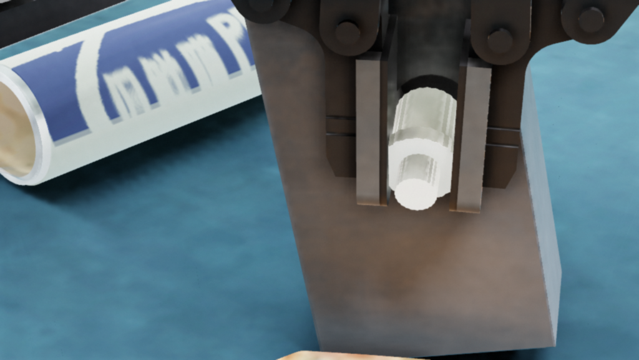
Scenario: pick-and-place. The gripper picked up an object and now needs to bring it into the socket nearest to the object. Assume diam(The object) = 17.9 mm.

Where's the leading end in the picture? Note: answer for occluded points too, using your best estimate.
[429, 111]
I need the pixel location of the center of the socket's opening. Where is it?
[432, 112]
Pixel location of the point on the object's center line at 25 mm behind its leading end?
[417, 185]
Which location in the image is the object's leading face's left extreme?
[396, 104]
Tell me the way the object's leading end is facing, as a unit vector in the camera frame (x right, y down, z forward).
[0.15, -0.66, 0.73]
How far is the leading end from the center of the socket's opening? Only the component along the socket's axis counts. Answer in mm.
3.7 mm
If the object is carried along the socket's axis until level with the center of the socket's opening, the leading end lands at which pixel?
[430, 104]
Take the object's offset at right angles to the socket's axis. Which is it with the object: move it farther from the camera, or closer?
Move it farther from the camera, 1.9 mm.
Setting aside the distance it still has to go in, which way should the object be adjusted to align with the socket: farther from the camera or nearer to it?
Farther
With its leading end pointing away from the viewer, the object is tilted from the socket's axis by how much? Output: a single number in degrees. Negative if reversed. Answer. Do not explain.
-13
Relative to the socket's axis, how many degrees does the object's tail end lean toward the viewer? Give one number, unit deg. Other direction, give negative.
-13
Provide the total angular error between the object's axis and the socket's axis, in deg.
13°
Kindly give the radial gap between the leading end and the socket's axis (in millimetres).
2.1 mm
